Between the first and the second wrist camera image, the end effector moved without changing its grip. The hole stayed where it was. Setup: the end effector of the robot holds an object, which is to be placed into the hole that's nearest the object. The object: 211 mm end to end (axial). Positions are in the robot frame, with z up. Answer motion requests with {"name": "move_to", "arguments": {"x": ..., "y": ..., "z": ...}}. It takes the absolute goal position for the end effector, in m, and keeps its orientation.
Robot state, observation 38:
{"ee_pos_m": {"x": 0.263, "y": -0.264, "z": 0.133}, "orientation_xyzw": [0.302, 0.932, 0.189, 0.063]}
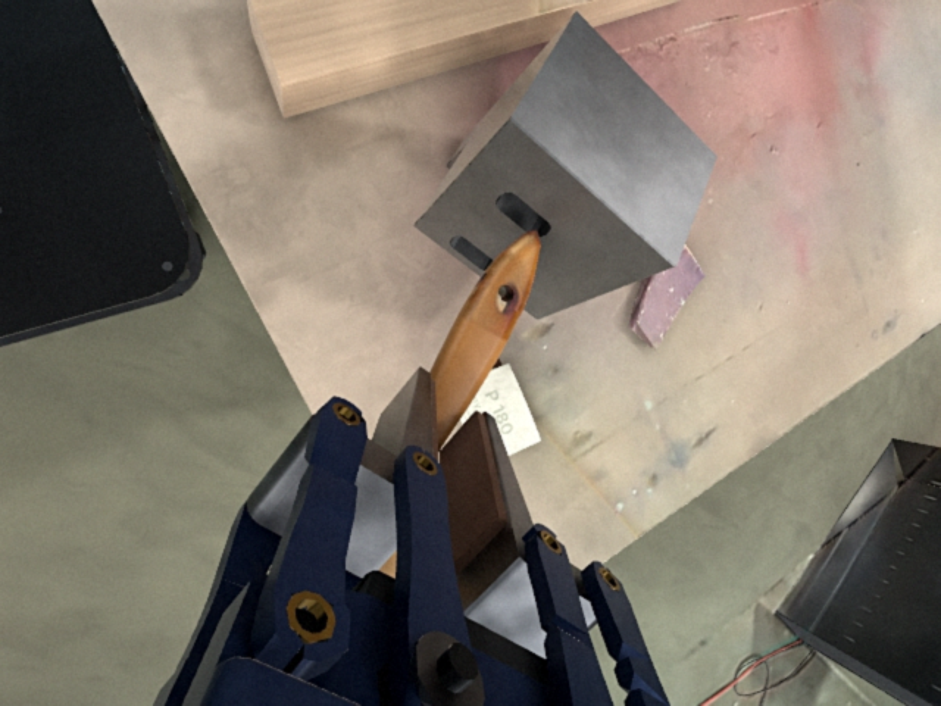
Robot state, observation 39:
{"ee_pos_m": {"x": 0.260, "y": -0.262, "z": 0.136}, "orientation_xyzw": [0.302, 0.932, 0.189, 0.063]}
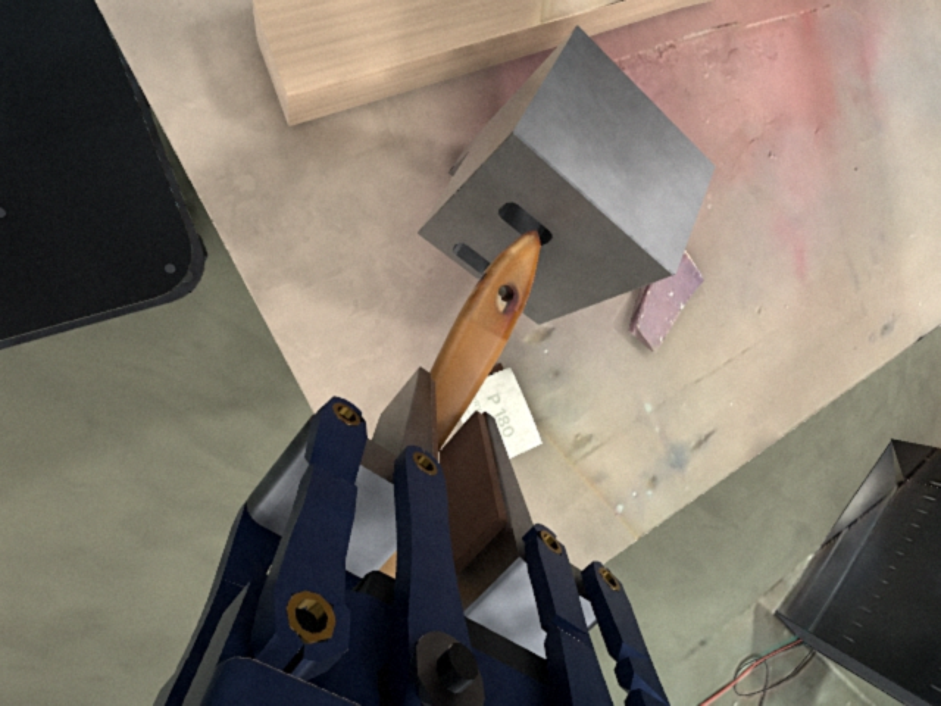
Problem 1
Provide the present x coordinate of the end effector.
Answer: 0.260
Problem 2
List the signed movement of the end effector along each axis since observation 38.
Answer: {"x": -0.003, "y": 0.002, "z": 0.003}
